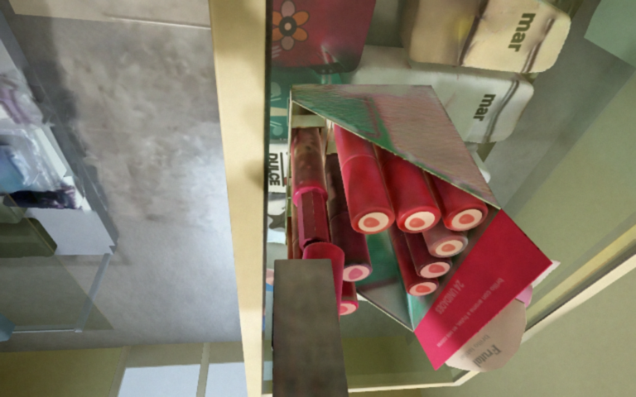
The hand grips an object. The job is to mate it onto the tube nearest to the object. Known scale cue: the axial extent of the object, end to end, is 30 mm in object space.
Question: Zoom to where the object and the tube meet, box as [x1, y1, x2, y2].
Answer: [280, 180, 380, 280]
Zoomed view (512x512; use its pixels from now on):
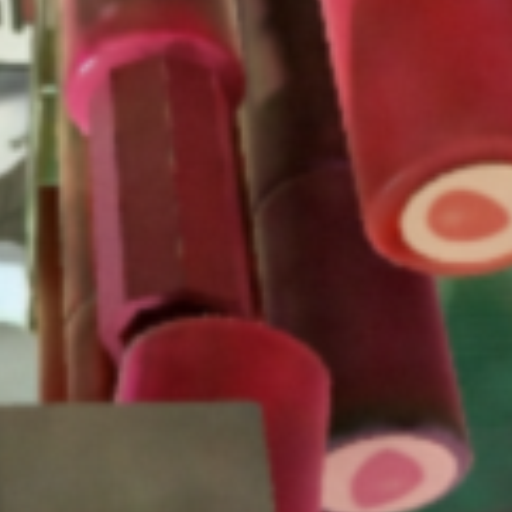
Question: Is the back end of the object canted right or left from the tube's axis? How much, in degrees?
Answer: 12° left
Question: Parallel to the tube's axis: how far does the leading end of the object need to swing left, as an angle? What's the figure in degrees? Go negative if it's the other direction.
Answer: 12
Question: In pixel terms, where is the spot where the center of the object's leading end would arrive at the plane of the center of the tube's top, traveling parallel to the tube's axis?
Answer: x=221, y=328
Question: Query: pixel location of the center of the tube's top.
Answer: x=177, y=336
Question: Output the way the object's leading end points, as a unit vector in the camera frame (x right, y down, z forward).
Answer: [0.12, -0.73, 0.68]
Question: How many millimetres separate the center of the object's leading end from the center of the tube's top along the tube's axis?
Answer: 5 mm
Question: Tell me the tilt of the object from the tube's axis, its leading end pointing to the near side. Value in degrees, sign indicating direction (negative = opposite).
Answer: -1
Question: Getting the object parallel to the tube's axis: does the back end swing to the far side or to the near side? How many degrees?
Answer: 1° to the far side
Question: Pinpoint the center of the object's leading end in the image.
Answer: x=226, y=375
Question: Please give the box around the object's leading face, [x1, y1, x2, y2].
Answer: [122, 312, 330, 432]
